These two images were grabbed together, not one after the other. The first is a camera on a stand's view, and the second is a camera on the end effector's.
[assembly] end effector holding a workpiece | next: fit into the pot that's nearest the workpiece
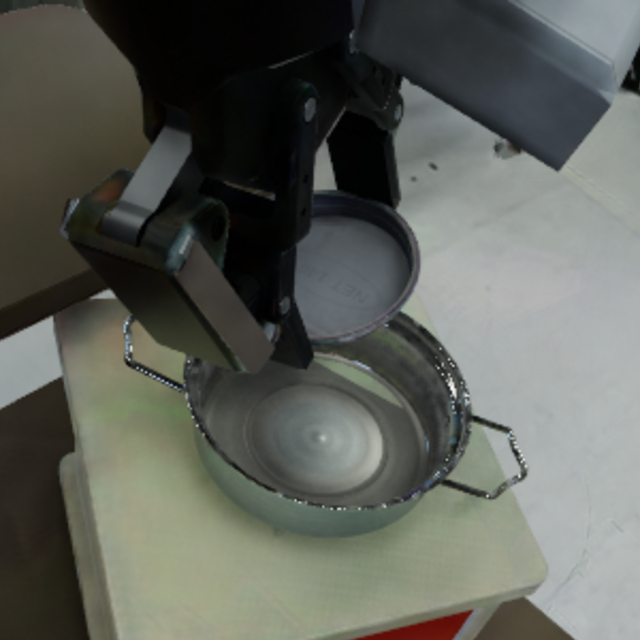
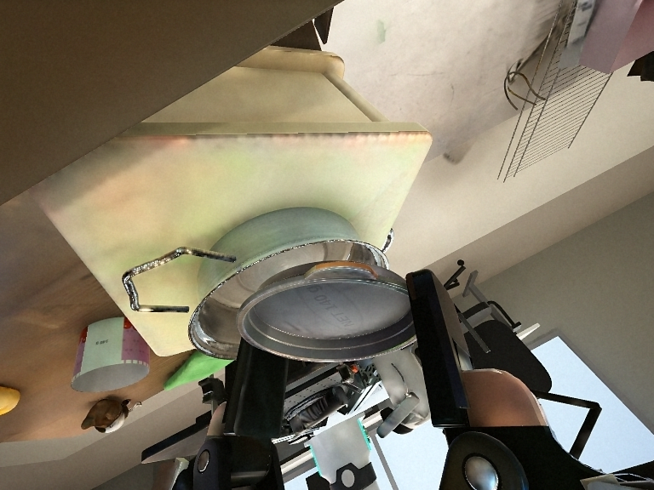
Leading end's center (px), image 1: (326, 278)
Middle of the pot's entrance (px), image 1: (335, 387)
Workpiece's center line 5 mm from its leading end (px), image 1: (324, 268)
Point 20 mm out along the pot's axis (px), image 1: (348, 348)
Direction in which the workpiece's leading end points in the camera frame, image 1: [0.00, 0.50, 0.87]
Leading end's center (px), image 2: (333, 307)
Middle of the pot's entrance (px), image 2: (300, 310)
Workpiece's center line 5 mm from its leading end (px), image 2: (333, 320)
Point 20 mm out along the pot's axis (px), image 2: (314, 348)
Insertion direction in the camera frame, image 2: [-0.38, -0.72, 0.58]
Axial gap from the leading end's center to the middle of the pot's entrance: 19.0 mm
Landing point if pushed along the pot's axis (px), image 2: (315, 268)
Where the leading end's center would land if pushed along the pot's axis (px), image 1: (315, 316)

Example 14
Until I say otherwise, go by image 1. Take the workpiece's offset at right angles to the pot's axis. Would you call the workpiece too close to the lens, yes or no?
No

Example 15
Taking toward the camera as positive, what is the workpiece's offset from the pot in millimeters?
-30.4 mm

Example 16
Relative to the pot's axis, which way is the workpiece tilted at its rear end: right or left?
Left

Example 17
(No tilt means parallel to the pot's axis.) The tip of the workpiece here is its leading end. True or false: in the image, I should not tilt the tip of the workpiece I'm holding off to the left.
False

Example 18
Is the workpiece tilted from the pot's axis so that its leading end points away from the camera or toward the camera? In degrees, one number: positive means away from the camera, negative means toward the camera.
12

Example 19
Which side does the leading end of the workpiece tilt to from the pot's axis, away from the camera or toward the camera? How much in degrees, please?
12 degrees away
